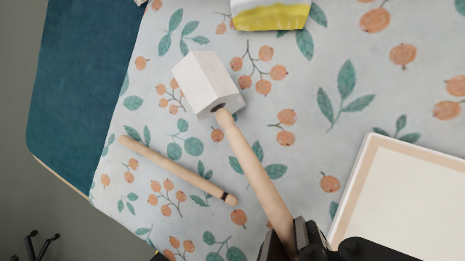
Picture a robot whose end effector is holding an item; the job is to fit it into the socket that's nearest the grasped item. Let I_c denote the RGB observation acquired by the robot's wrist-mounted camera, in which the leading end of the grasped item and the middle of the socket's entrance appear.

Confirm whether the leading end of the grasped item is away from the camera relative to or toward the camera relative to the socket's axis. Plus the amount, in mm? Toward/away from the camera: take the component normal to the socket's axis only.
Hard to tell from this view: probably between 14 mm toward and 2 mm away. I'd look again from closer, or from another side.
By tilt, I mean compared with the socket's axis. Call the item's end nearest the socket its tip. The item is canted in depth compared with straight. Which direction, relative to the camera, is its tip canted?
Away from the camera
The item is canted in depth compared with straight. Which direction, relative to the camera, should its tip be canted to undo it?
Toward the camera
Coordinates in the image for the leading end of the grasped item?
(219, 109)
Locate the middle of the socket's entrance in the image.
(218, 107)
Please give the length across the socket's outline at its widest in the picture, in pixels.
18 px
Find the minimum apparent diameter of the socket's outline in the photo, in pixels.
5 px
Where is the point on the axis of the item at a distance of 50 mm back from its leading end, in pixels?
(243, 152)
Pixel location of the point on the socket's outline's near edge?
(216, 105)
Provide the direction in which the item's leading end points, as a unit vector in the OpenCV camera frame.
[-0.46, -0.81, 0.37]
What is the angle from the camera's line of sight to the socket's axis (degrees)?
74 deg
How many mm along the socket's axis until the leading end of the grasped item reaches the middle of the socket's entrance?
5 mm
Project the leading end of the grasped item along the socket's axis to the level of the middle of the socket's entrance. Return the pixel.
(217, 105)
